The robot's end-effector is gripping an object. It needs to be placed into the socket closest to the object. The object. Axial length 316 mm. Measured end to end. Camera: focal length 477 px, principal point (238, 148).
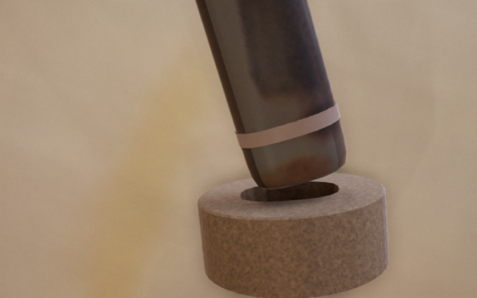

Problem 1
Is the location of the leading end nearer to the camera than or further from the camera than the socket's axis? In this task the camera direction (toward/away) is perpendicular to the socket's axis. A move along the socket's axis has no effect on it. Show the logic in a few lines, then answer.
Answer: Leading end at (301, 173), socket at (289, 190)
Gap along the axis ≈ 7.2 mm
Pushed straight in, it lands at (303, 195)
Its miss has a component of 5.8 px nearer to the camera
Scale that way ≈ 0.74 px/mm
Offset = 5.8 / 0.74 = 7.8 mm
Answer: Nearer
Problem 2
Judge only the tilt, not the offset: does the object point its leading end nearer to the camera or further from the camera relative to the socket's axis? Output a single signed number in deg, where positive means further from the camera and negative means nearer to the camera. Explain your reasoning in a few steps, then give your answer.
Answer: If it were straight, the object would be seen about 79° from end-on
It's seen about 72° from end-on
Its back end leans 79 - 72 = 7° nearer to the camera, so its leading end points further from the camera
Answer: 7
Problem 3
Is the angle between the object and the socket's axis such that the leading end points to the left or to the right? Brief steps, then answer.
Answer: Leading end at (301, 173)
50 mm back along its center line: (255, 15)
If it were straight, that would be at (289, 10)
The difference has a component of 34.1 px to the left
At about 3.41 px/mm, that's 34.1 / 3.41 = 10.0 mm
Its back end leans asin(10.0 / 50) = 12° that way, so its leading end points to the right
Answer: Right
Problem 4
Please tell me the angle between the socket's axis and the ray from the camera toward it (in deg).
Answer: 77°
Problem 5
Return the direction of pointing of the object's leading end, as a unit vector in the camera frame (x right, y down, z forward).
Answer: [0.30, 0.93, 0.23]
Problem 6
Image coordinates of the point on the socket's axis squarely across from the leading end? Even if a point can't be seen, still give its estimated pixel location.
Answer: (287, 169)
